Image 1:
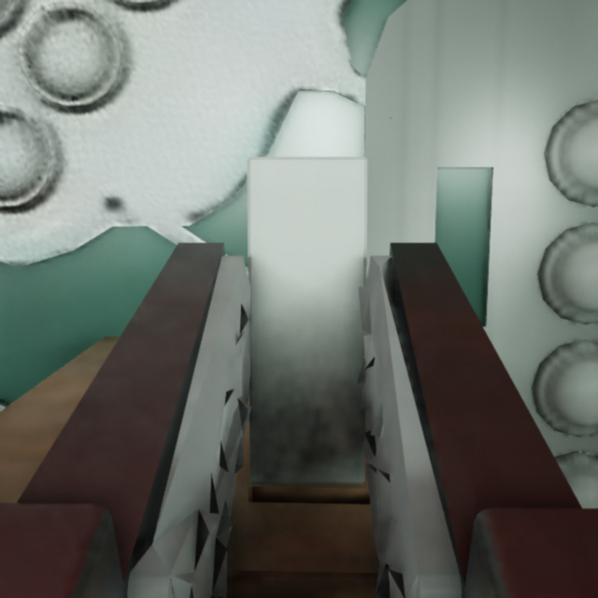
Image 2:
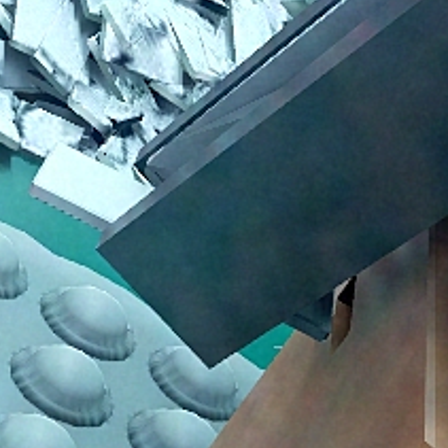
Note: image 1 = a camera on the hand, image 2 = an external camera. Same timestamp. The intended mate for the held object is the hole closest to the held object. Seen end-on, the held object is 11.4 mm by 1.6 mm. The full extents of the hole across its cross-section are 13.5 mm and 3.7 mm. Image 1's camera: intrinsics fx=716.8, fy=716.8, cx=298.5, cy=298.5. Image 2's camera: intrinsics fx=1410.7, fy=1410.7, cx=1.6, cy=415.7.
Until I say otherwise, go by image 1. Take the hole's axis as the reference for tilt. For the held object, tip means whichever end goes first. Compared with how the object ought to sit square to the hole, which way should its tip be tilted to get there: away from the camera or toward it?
Away from the camera
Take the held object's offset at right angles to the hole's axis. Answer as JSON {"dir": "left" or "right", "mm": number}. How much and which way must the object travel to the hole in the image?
{"dir": "right", "mm": 0.7}
